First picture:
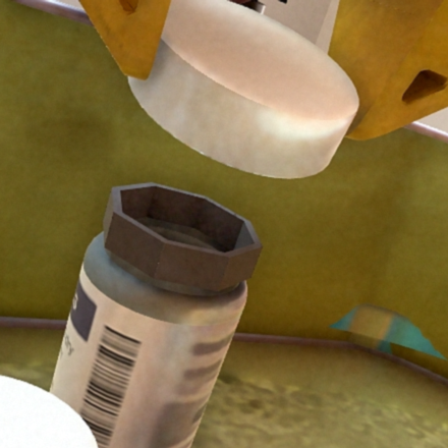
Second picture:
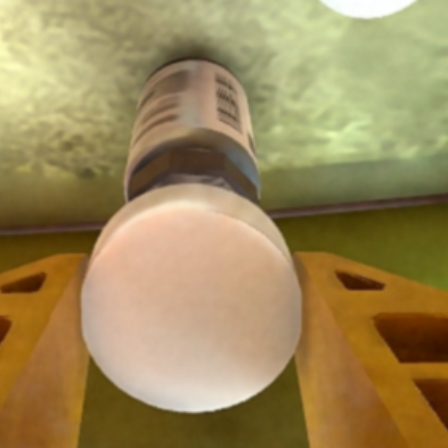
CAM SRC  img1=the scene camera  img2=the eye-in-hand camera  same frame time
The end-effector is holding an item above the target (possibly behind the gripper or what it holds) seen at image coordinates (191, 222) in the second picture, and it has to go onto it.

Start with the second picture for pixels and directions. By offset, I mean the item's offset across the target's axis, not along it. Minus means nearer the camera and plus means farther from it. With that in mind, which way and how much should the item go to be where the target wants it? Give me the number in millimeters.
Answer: +5.7 mm
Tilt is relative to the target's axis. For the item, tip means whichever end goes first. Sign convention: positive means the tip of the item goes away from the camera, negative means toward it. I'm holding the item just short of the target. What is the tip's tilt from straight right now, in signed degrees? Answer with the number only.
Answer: 14.2
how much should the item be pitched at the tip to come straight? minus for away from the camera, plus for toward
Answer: +14.2°
